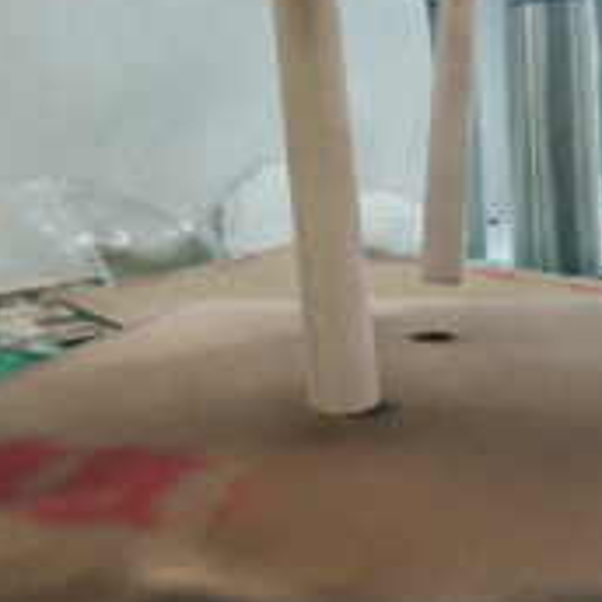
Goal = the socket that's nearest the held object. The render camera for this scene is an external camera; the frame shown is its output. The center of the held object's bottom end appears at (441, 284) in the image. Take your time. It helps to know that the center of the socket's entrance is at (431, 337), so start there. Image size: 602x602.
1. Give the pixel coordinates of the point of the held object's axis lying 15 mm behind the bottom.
(450, 142)

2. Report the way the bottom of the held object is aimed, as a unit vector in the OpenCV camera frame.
[-0.08, 0.97, -0.24]

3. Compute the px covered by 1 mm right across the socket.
10.2

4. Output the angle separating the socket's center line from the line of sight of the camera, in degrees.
78

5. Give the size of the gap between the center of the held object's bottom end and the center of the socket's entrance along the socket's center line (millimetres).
4.7

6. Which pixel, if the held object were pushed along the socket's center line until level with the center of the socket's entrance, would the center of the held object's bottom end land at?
(443, 330)

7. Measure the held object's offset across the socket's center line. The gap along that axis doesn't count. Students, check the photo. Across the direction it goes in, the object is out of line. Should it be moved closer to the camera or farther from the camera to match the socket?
Closer

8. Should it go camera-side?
Yes.

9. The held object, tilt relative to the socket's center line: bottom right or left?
left

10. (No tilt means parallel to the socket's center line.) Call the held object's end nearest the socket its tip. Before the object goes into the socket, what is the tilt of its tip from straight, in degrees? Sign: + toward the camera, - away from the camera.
+13°

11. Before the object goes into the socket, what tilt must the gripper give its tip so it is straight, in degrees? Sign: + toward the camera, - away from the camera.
-13°

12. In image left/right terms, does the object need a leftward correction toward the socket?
Yes

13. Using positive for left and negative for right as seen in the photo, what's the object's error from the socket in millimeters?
-1.2 mm

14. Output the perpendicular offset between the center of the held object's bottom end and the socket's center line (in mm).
3.6
